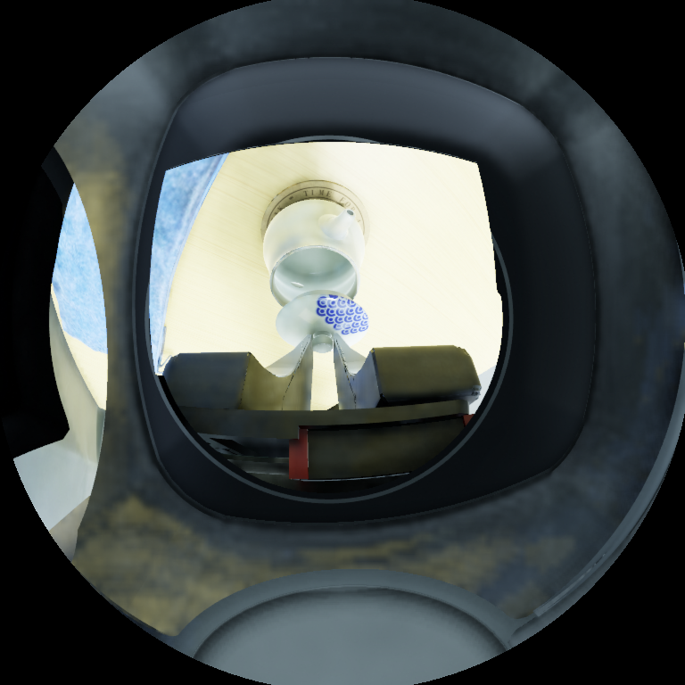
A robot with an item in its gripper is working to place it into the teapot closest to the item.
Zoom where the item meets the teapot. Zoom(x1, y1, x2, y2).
zoom(220, 210, 390, 380)
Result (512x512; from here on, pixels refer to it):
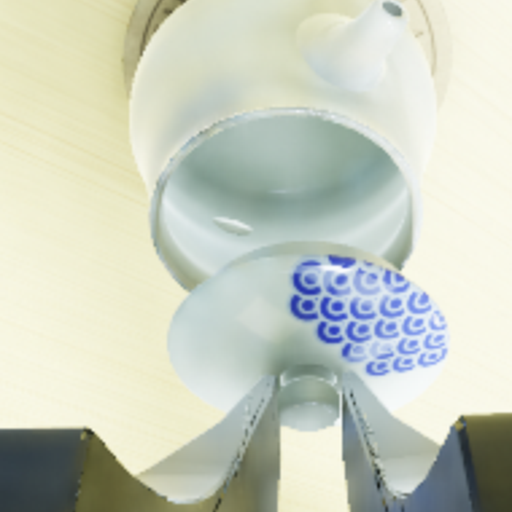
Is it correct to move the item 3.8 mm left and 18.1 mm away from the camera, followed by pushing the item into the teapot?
No. That move goes the wrong way. Swing the item's tail end 3.0 deg right and 5.4 deg toward the camera, pivoting on its leading end. Move the item 3.8 mm left and 18.1 mm toward the camera. Then slide it straight in.
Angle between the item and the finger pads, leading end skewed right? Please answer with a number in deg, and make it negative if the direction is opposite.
0.1
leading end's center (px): (308, 316)
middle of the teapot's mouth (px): (286, 227)
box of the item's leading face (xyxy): [198, 237, 418, 378]
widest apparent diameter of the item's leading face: 221 px
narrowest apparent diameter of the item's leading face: 140 px
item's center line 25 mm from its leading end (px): (308, 406)
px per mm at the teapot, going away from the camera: 3.4
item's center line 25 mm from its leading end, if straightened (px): (314, 399)
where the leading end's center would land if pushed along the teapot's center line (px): (306, 285)
